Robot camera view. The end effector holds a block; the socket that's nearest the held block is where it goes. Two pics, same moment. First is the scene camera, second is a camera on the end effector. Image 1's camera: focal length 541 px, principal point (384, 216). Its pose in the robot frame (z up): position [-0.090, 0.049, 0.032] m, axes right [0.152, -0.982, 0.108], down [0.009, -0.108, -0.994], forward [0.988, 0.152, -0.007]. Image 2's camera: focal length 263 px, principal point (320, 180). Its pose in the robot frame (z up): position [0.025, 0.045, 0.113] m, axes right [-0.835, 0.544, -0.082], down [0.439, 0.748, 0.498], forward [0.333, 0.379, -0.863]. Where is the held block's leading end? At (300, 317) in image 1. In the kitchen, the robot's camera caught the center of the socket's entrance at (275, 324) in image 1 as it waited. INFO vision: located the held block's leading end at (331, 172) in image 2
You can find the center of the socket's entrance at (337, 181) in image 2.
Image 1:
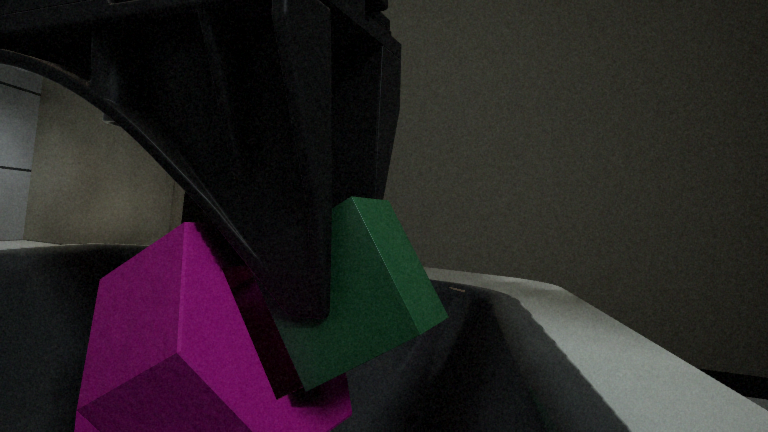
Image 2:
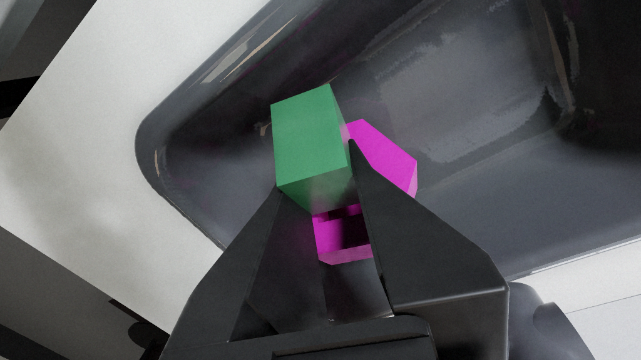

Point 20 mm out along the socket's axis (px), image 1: (329, 295)
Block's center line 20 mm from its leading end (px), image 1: (355, 286)
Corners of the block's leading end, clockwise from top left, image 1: (246, 261), (296, 256), (348, 367), (305, 392)
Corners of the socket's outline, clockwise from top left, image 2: (309, 156), (356, 142), (371, 210), (318, 223)
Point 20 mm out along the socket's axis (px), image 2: (326, 163)
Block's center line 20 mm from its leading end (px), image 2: (318, 152)
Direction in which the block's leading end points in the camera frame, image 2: [0.32, 0.40, 0.86]
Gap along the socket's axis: 8.0 mm
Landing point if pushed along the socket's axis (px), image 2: (336, 179)
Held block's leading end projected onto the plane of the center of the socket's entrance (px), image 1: (279, 328)
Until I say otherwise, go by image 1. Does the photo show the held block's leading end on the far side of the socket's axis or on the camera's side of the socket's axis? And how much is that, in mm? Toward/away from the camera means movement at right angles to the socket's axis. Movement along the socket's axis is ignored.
0.6 mm to the far side
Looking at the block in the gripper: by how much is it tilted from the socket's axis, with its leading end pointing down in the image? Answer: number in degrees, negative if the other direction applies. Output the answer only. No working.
0
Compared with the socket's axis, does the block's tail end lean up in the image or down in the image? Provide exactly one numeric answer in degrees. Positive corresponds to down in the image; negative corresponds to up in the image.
0
